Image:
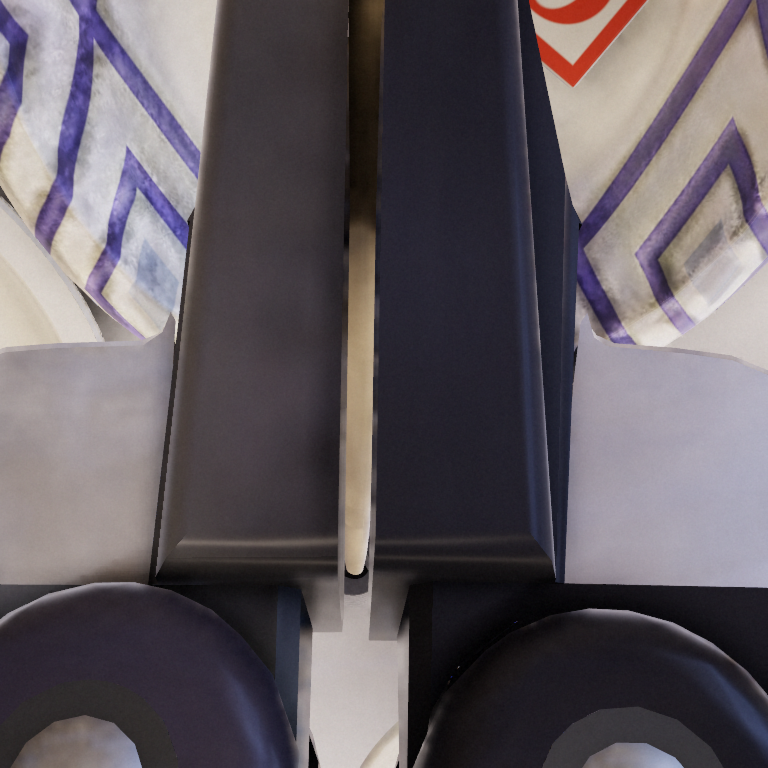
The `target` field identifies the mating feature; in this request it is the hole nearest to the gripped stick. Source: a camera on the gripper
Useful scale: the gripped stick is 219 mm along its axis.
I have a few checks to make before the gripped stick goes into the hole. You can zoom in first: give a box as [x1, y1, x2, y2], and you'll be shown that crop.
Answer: [310, 530, 410, 630]
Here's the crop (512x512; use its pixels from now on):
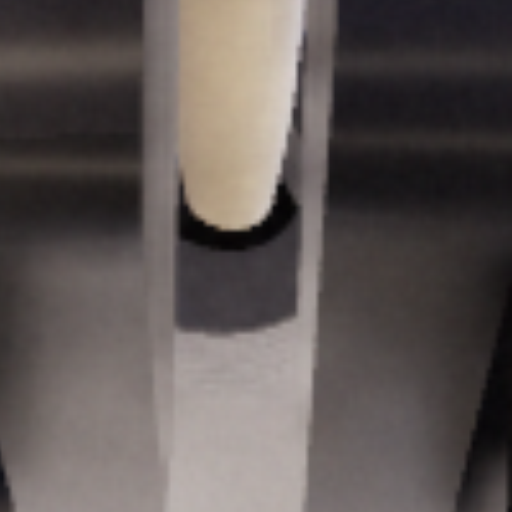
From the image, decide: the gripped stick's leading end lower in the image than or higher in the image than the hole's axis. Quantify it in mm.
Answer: Lower, 2 mm
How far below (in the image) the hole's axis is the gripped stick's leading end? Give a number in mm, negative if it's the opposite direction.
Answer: 2
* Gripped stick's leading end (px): x=229, y=195
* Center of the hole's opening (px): x=222, y=170
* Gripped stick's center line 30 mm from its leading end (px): x=234, y=63
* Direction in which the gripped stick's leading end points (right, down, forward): [-0.04, 0.37, 0.93]
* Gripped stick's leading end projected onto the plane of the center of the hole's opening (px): x=228, y=221
